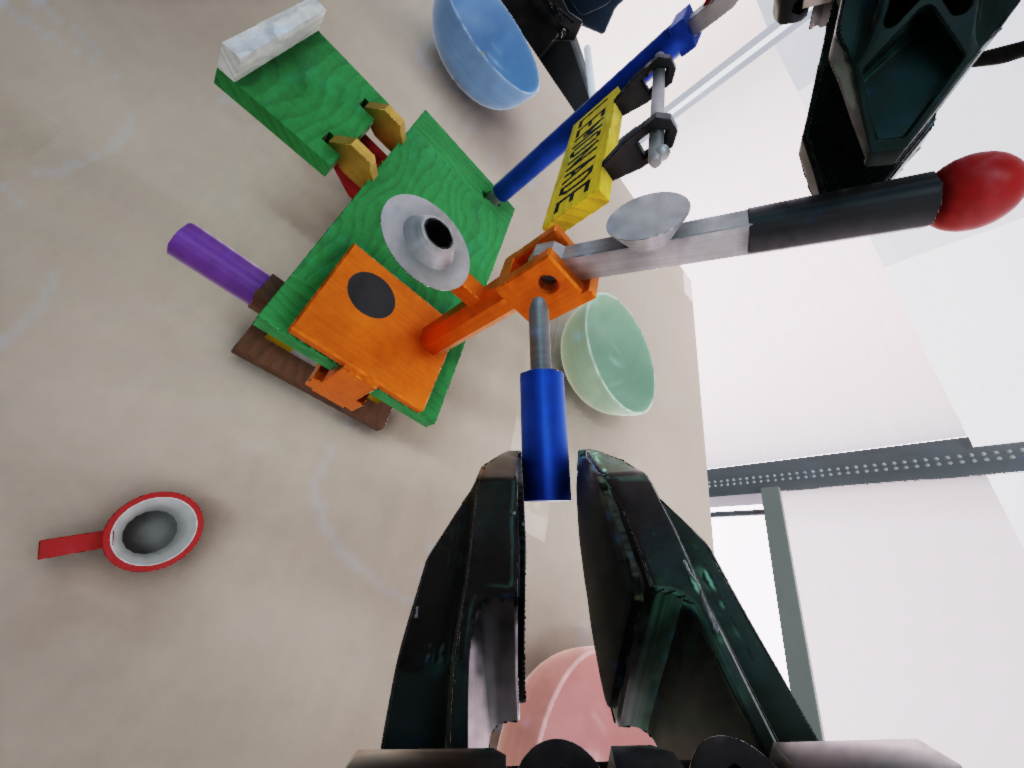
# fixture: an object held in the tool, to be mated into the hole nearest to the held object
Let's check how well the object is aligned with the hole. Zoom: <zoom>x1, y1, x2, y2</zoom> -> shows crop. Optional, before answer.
<zoom>430, 210, 630, 410</zoom>
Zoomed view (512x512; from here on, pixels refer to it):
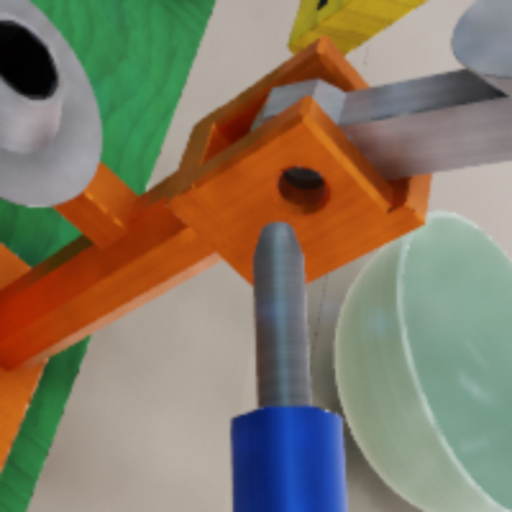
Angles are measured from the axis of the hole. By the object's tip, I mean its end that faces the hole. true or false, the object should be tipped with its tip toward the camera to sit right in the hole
false
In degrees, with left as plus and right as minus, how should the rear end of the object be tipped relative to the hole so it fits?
+15°
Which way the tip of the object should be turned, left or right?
It should be turned to the right.
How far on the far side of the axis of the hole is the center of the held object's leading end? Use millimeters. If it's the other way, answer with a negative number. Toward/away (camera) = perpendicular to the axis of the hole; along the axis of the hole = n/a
-8
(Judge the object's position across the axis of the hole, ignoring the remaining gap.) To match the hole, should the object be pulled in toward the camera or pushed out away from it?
Pushed out
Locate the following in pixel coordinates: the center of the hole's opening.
(300, 190)
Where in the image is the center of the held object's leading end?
(277, 228)
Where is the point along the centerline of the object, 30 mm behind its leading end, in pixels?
(287, 472)
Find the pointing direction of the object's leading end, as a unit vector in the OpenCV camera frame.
[-0.02, -0.95, 0.31]
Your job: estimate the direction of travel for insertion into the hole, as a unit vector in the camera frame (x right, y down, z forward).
[0.22, -0.81, 0.55]
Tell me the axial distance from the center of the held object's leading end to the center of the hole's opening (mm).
16 mm
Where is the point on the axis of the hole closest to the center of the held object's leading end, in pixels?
(277, 278)
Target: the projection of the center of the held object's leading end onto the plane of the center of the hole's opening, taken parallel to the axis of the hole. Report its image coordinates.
(301, 139)
